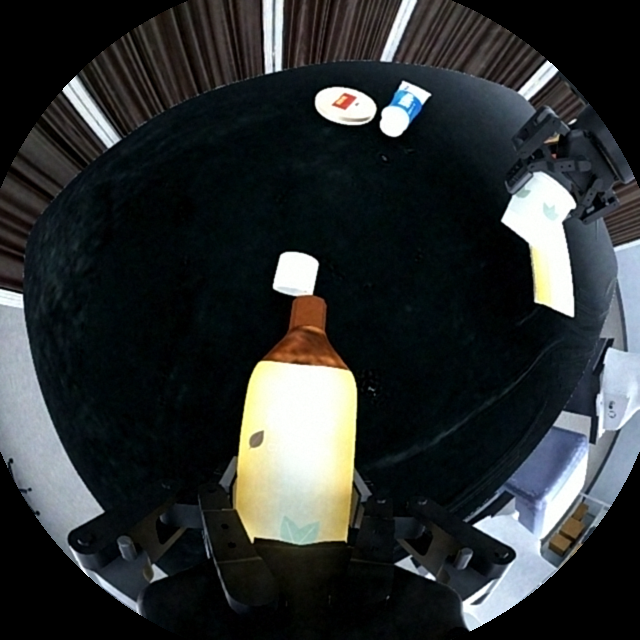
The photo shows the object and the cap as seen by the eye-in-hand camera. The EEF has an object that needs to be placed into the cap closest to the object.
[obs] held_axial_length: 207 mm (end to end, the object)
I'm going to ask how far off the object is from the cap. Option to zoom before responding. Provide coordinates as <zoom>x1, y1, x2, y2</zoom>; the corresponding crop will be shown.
<zoom>250, 240, 400, 390</zoom>
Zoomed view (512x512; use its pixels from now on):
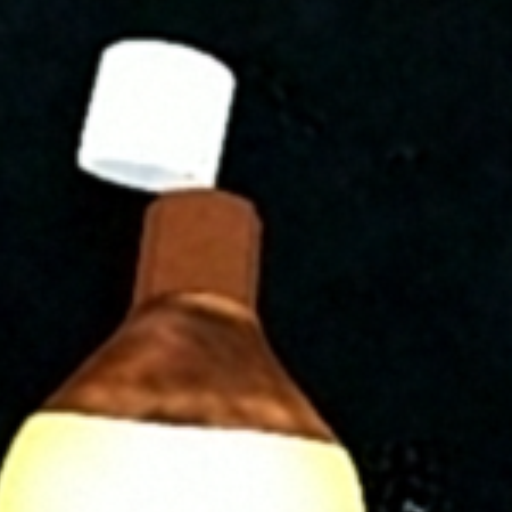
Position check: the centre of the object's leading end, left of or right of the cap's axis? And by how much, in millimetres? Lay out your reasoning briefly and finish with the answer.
Leading end at [204, 216], cap at [144, 176]
Gap along the axis ≈ 7.0 mm
Pushed straight in, it lands at [210, 182]
Its miss has a component of 66.3 px right
Scale that way ≈ 4.82 px/mm
Offset = 66.3 / 4.82 = 13.8 mm
Answer: Right, 13.8 mm
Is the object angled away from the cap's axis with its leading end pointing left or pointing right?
Left
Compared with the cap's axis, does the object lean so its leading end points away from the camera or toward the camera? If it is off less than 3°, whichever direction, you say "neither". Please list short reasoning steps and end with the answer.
If it were straight, the object would be seen about 80° from end-on
It's seen about 61° from end-on
Its tail end leans 80 - 61 = 19° toward the camera, so its leading end points away from the camera
Answer: Away
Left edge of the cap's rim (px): [87, 164]
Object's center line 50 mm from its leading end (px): [179, 460]
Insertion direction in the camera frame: [0.19, -0.98, 0.11]
